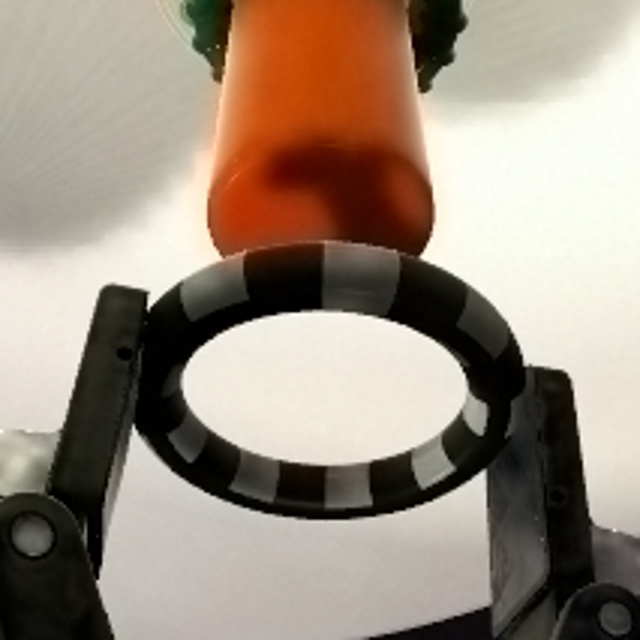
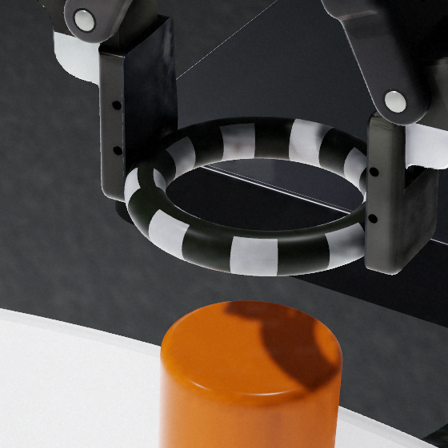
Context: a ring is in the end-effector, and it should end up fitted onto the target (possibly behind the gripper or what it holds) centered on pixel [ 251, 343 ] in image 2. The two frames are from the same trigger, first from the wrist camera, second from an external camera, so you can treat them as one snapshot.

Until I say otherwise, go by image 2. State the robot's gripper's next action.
It's lined up and straight, so slide it straight on.
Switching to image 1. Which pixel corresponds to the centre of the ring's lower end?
(324, 372)
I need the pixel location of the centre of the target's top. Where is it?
(320, 231)
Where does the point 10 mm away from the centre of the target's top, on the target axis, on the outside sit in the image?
(320, 272)
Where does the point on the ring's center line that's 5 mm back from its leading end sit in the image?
(324, 398)
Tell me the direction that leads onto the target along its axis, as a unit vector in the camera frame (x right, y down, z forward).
[0.02, -0.66, 0.75]
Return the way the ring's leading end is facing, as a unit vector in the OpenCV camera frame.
[0.04, -0.64, 0.76]
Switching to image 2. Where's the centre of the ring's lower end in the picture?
(264, 212)
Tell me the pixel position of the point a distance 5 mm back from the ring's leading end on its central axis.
(264, 192)
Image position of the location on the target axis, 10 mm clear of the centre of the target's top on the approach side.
(253, 305)
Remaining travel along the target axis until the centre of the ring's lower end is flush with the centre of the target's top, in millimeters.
32.8 mm
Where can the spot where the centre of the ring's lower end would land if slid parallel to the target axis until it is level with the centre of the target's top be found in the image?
(256, 339)
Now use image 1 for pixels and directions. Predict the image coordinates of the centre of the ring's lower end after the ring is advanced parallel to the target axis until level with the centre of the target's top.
(323, 223)
